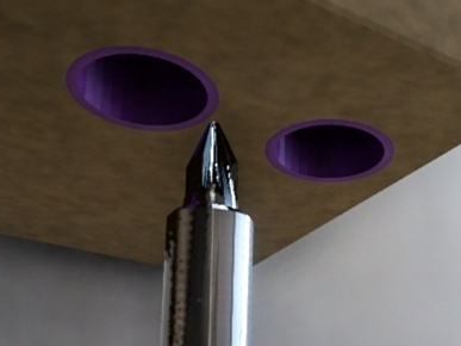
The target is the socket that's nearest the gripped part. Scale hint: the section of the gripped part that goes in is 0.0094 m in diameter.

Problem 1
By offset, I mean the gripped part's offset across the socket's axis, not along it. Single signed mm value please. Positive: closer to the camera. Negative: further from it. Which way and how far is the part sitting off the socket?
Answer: 4
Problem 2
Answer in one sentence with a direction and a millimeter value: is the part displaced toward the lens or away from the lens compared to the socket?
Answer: It is displaced 4 mm toward the lens.
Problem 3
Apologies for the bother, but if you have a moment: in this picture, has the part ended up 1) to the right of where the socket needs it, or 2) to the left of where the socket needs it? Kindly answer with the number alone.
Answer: 1
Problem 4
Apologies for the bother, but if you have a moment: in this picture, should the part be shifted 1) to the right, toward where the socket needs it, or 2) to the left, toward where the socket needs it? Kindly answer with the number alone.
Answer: 2
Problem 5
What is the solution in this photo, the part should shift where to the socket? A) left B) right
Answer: A
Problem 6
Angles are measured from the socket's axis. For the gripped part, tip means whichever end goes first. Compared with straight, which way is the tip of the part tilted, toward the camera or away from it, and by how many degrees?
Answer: Toward the camera, 4°
